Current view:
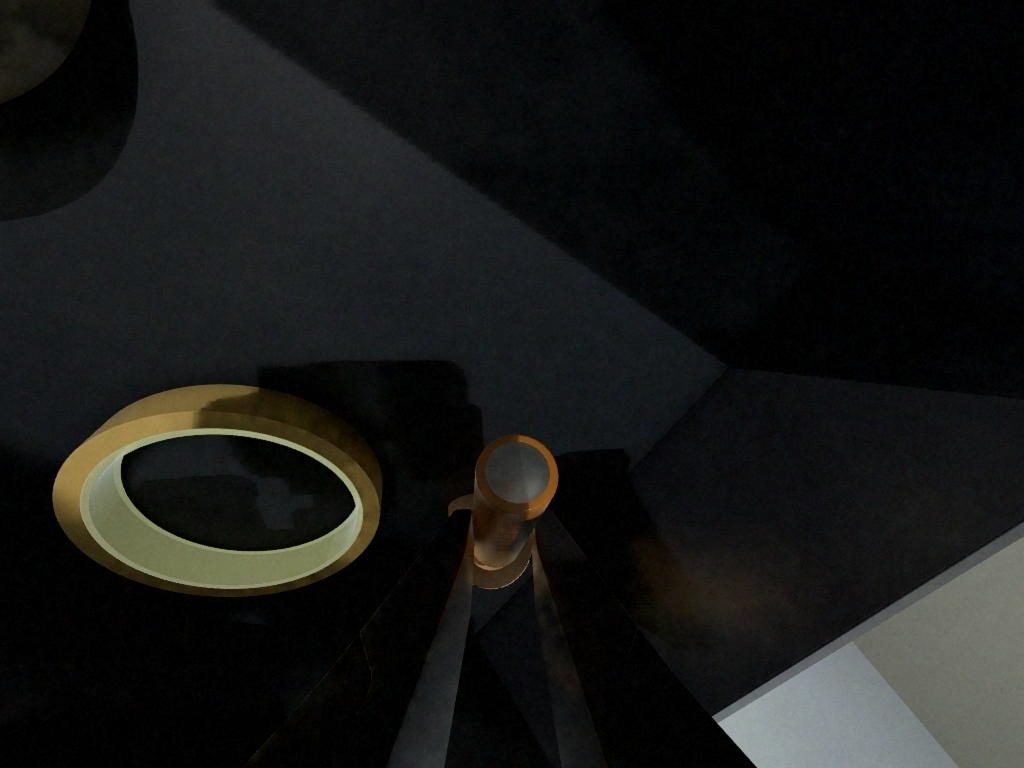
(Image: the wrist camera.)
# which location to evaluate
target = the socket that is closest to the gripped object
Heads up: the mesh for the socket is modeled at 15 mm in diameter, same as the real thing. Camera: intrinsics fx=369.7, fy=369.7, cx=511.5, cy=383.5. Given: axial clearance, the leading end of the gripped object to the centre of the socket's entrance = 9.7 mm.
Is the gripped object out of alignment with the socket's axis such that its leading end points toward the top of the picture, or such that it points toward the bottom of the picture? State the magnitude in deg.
12° down
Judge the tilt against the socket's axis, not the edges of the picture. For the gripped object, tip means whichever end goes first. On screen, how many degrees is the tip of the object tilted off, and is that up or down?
12°, down
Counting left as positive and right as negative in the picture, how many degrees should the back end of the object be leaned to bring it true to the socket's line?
-2°
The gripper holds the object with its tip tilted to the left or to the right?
The tip is tilted to the right.
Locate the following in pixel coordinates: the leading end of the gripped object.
(495, 541)
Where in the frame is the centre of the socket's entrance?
(492, 542)
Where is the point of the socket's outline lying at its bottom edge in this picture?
(491, 570)
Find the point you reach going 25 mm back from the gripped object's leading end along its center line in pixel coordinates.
(504, 514)
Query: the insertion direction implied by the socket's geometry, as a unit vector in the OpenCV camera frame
[-0.14, 0.40, 0.91]
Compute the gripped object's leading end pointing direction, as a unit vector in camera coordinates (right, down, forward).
[-0.11, 0.58, 0.81]
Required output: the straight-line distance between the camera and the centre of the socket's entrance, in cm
12.1 cm
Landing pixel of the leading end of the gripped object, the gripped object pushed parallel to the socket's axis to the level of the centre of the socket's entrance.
(492, 541)
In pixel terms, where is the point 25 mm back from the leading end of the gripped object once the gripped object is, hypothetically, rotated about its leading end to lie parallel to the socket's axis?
(507, 539)
